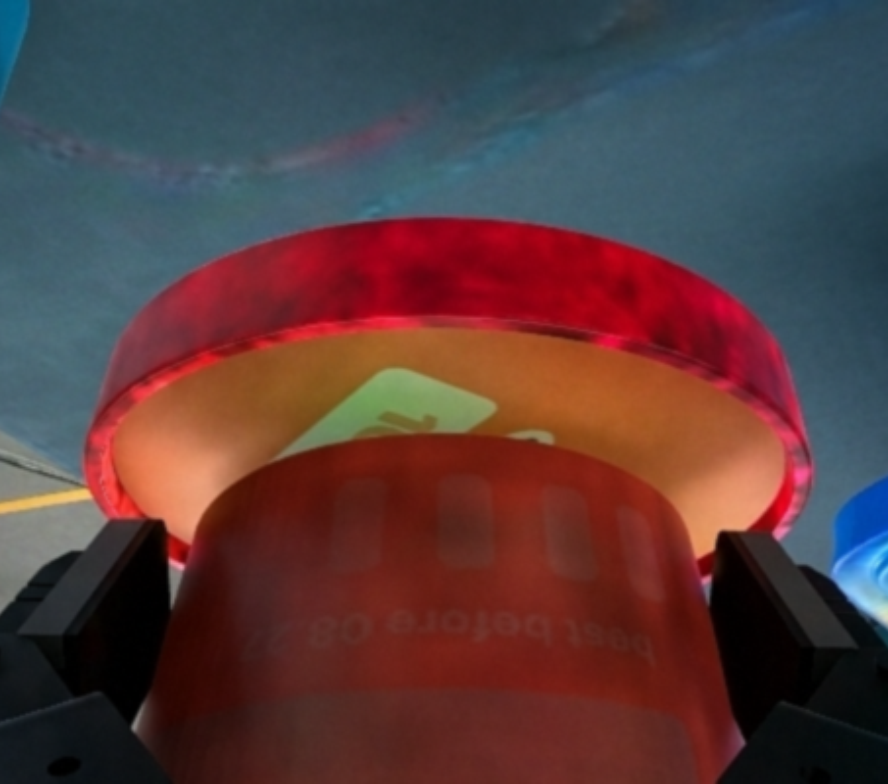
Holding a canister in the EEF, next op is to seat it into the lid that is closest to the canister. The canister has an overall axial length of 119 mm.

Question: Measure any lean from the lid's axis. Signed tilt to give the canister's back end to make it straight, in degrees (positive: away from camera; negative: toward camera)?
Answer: +4°

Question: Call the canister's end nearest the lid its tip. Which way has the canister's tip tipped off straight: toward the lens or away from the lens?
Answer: Away from the lens, by 4°.

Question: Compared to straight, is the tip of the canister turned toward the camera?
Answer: No

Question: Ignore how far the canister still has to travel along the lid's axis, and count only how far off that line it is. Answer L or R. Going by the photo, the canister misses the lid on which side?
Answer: L

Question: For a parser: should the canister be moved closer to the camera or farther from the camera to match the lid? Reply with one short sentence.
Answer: It should be moved closer to the camera.

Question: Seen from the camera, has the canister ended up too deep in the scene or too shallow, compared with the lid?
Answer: Too deep

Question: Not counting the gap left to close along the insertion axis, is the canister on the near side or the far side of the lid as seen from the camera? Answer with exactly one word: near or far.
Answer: far
